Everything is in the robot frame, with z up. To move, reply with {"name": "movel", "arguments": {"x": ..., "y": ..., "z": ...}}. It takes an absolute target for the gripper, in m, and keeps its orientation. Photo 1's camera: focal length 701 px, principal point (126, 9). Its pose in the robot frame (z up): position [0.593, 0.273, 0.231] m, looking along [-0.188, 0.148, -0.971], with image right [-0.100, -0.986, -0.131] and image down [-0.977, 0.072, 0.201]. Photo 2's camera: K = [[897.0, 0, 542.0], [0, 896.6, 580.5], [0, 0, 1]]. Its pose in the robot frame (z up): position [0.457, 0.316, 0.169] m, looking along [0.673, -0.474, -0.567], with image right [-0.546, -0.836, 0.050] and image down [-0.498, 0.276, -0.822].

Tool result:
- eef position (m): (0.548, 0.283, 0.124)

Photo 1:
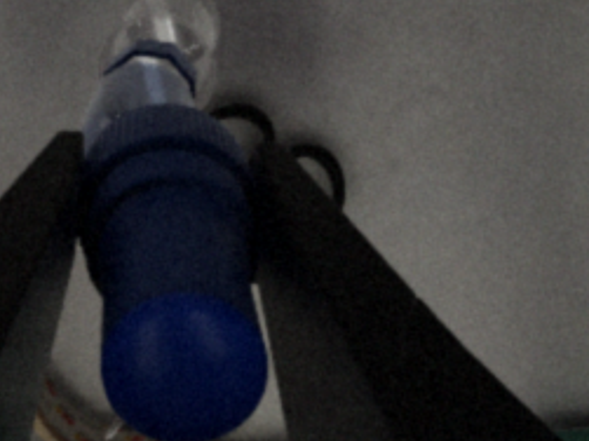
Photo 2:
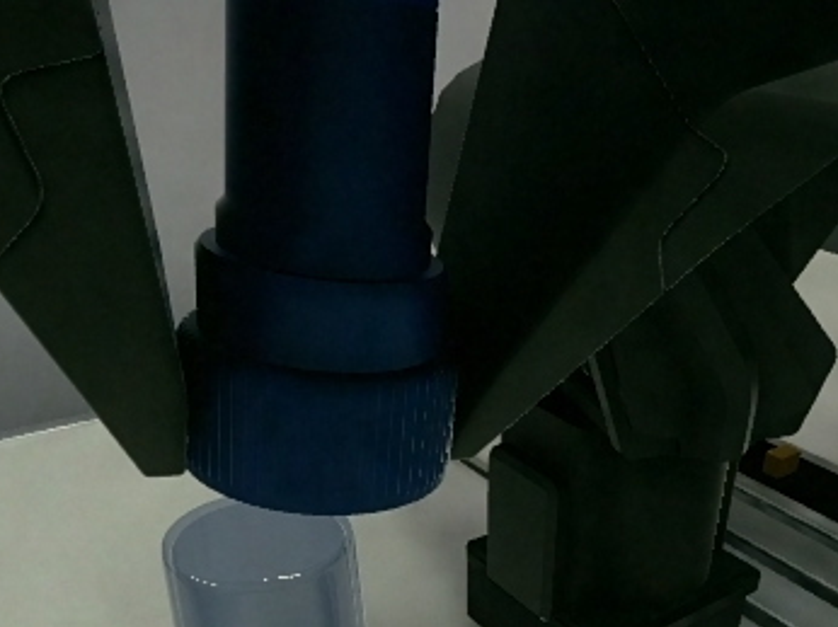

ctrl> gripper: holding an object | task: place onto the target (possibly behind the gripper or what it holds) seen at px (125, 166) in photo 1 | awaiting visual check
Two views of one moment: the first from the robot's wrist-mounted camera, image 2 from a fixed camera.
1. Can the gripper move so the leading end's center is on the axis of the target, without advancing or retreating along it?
{"name": "movel", "arguments": {"x": 0.548, "y": 0.291, "z": 0.124}}
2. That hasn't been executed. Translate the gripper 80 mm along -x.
{"name": "movel", "arguments": {"x": 0.468, "y": 0.283, "z": 0.124}}
